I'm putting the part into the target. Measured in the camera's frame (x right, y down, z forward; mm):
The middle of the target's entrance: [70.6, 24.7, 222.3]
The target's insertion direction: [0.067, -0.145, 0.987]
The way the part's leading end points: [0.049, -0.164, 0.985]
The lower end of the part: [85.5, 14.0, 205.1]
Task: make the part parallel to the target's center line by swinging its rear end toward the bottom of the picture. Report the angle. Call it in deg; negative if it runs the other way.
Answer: -1.1
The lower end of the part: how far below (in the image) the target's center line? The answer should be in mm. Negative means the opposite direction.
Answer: -13
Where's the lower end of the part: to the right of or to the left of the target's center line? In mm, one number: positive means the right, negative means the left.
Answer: 16
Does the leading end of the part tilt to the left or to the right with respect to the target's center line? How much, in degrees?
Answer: left, 1.1°
